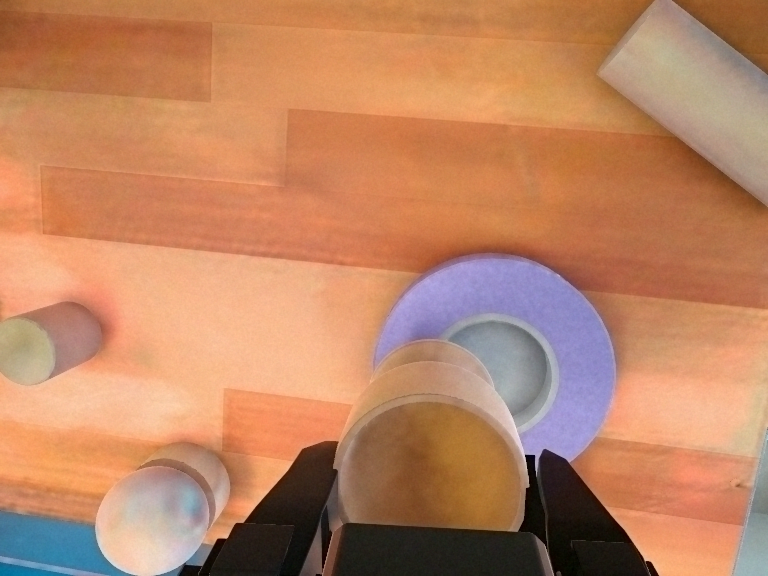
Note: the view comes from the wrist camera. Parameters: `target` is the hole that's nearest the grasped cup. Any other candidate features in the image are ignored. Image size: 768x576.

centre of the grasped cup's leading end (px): [430, 400]
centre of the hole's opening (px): [490, 377]
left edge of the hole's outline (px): [431, 379]
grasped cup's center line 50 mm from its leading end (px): [429, 476]
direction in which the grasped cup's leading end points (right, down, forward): [0.10, -0.16, 0.98]
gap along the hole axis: 0.0258 m

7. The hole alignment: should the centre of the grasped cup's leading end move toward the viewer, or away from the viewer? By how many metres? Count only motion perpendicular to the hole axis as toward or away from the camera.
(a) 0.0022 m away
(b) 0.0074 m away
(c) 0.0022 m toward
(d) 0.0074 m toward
a

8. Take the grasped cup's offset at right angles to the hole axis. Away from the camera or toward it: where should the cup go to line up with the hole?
Away from it

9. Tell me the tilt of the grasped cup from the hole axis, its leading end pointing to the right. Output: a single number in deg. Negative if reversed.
-2

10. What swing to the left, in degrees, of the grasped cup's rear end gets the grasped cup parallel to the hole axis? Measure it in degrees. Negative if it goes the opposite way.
2

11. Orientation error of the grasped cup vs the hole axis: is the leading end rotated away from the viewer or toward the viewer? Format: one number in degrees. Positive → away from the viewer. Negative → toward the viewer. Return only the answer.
1

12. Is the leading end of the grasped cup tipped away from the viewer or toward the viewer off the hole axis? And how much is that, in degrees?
away, 1 deg
